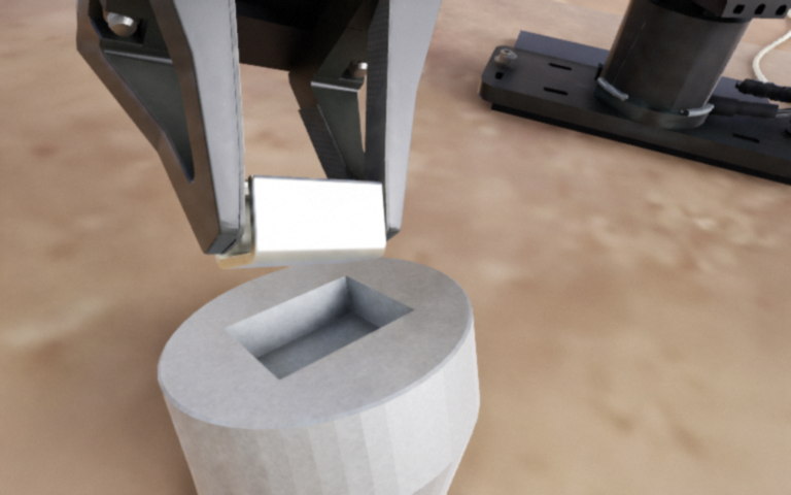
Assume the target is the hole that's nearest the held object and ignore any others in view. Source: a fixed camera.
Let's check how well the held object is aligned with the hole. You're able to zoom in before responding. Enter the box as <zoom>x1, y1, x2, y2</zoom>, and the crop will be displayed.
<zoom>150, 165, 480, 495</zoom>
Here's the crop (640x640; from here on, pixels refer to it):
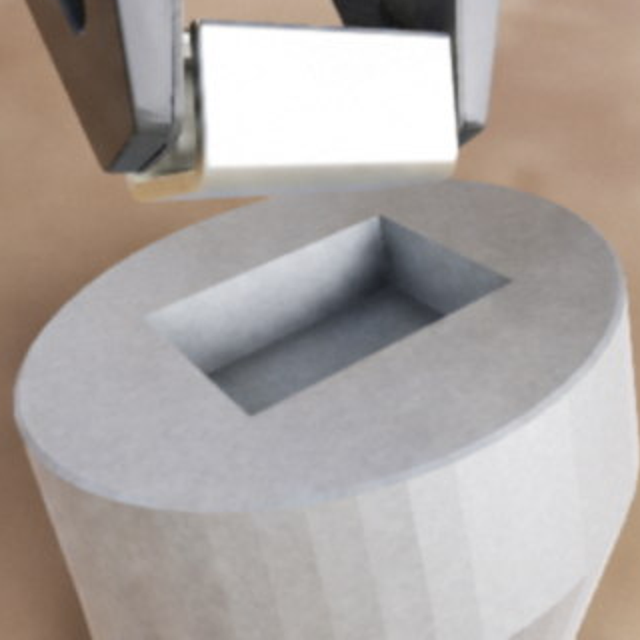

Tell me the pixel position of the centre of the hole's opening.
(325, 299)

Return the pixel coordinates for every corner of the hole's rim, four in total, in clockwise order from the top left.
(142, 317), (379, 214), (514, 281), (250, 417)

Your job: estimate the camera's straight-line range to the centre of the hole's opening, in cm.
13.7 cm

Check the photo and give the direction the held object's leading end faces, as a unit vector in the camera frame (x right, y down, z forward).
[0.07, 1.00, -0.05]

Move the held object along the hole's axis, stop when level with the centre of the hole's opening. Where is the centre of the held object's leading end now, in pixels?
(318, 309)

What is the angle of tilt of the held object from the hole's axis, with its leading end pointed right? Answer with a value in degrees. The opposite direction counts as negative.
-8

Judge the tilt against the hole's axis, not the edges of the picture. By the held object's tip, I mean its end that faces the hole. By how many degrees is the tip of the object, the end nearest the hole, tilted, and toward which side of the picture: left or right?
8° to the left

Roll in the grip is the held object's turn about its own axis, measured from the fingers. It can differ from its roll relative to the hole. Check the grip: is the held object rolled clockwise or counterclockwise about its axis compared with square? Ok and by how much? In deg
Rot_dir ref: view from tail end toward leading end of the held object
counterclockwise, 2°

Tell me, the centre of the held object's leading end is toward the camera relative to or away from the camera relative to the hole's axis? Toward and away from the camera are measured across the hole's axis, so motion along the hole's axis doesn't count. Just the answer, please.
toward

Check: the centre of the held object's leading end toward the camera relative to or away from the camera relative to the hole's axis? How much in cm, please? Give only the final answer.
toward, 0.23 cm

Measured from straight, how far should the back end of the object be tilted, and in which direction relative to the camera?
24°, toward the camera

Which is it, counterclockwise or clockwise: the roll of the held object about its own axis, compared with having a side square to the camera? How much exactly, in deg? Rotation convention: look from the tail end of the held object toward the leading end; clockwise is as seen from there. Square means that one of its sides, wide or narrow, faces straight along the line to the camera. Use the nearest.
counterclockwise, 26°

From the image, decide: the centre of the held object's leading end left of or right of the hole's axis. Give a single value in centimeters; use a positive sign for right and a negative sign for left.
-0.12

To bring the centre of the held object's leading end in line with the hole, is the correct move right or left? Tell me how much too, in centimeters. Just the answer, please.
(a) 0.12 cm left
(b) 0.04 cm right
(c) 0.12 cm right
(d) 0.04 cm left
c
